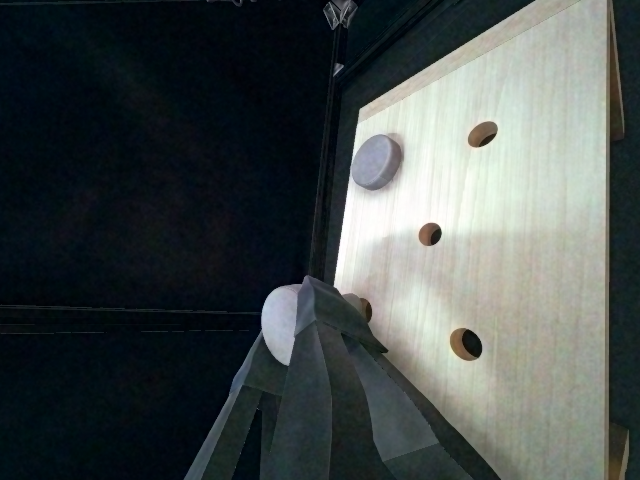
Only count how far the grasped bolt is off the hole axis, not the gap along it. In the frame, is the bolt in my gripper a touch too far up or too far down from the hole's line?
up
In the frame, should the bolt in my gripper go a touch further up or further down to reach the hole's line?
down
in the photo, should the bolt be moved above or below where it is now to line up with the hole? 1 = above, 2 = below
2
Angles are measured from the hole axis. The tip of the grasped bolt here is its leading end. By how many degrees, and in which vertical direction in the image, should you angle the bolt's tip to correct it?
11° down
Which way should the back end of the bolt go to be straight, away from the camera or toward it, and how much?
Away from the camera, 13 degrees.
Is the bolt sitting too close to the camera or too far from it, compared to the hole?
Too far
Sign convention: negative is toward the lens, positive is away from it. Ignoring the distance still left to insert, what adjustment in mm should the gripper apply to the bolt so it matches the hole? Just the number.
-1.9
